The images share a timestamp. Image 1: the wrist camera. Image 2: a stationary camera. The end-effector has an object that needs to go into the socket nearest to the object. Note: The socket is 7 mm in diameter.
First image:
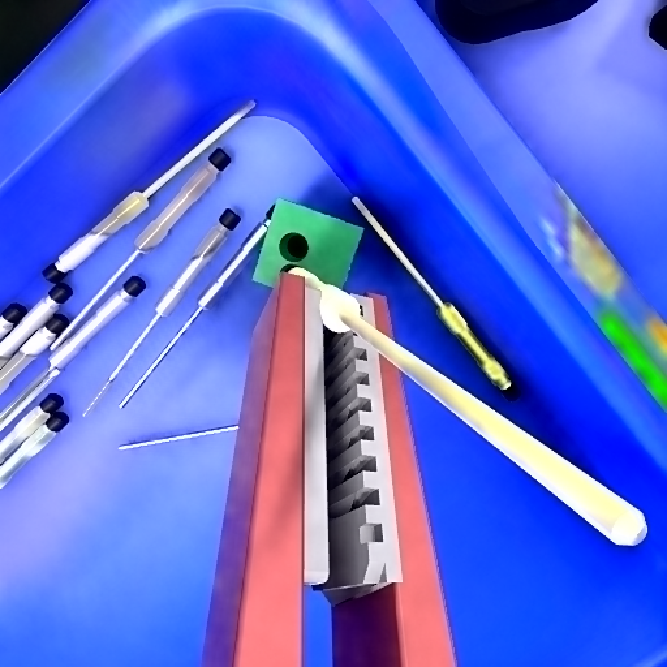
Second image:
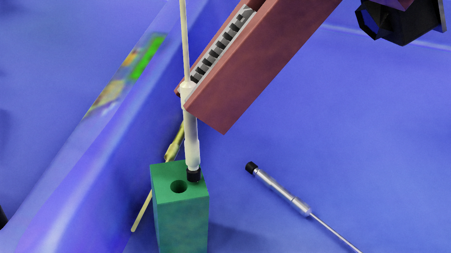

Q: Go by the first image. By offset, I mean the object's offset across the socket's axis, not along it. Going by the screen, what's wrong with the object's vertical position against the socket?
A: It's low
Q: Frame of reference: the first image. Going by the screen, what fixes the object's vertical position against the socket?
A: Bring it higher
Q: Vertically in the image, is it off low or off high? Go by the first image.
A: Low
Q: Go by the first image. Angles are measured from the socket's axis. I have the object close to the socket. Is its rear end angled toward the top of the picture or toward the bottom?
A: Bottom
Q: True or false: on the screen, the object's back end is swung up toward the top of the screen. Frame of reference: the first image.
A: False
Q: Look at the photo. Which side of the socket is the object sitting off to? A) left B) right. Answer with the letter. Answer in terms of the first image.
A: A
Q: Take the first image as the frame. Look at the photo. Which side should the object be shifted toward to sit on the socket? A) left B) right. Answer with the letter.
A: B
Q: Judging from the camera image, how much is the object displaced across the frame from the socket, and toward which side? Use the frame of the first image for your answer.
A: 1 mm toward the left
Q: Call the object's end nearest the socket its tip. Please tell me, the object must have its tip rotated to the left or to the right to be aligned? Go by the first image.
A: To the right.
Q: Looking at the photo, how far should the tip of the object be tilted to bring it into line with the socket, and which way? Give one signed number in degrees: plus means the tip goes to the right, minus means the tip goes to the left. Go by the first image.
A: 13°
